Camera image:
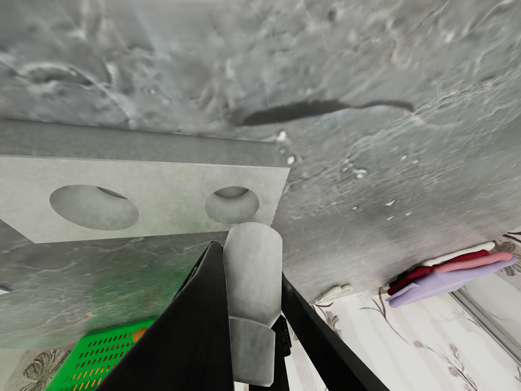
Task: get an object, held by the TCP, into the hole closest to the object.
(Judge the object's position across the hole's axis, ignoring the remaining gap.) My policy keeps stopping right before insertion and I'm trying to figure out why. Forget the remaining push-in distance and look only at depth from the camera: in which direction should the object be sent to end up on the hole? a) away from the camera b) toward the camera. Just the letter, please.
b

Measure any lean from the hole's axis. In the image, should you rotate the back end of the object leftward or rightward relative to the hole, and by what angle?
Rightward, 18.8°

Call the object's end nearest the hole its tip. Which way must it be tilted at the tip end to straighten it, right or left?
left

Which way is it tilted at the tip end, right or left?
right

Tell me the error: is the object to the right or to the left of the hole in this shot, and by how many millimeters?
To the right, 10.1 millimeters

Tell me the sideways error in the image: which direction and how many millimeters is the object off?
Right, 10.1 mm

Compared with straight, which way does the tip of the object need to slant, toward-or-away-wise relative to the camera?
Toward the camera

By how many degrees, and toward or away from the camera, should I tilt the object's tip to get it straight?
2.5 degrees, toward the camera.
